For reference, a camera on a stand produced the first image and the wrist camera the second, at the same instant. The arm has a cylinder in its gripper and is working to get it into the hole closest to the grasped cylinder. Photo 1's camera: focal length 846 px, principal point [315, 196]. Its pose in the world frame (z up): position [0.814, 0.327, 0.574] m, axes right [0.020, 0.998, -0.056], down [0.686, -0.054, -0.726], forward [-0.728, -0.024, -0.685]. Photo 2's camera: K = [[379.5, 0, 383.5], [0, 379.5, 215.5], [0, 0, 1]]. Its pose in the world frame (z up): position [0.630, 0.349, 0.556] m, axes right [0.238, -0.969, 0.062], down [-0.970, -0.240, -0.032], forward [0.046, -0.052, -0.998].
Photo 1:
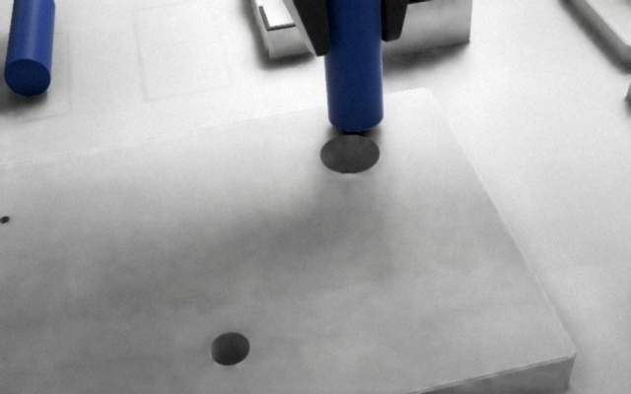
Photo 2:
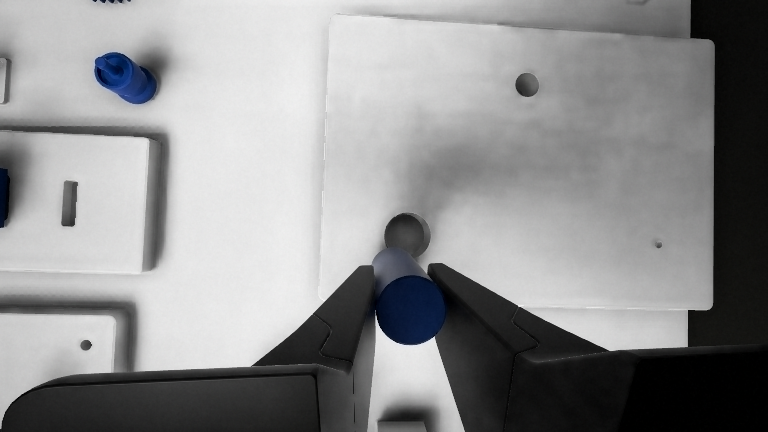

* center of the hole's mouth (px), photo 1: [349, 153]
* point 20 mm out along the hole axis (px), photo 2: [415, 236]
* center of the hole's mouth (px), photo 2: [407, 235]
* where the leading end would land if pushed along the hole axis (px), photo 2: [392, 268]
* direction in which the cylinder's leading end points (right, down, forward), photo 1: [0.08, 0.78, 0.63]
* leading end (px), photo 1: [356, 116]

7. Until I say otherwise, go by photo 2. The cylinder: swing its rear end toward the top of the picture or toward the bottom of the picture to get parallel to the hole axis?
up

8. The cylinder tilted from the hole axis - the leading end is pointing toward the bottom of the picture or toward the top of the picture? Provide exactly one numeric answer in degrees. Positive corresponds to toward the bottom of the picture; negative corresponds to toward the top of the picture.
-5
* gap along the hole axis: 3 mm
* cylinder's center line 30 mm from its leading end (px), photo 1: [351, 24]
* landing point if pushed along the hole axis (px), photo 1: [356, 124]
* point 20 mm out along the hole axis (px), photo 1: [347, 96]
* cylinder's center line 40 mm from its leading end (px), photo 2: [406, 299]

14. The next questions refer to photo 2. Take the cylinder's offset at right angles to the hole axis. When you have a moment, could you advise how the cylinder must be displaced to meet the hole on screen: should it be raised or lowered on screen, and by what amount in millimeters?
Raised, 12 mm

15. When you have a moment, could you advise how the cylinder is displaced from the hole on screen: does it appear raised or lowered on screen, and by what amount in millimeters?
Lowered, 12 mm
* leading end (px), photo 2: [393, 269]

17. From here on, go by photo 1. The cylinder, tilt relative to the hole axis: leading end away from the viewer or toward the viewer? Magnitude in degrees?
toward, 4 degrees

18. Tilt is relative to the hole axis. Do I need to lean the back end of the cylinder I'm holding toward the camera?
Yes.

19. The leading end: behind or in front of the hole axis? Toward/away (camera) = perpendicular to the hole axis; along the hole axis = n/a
behind

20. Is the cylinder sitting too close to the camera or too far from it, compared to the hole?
Too far
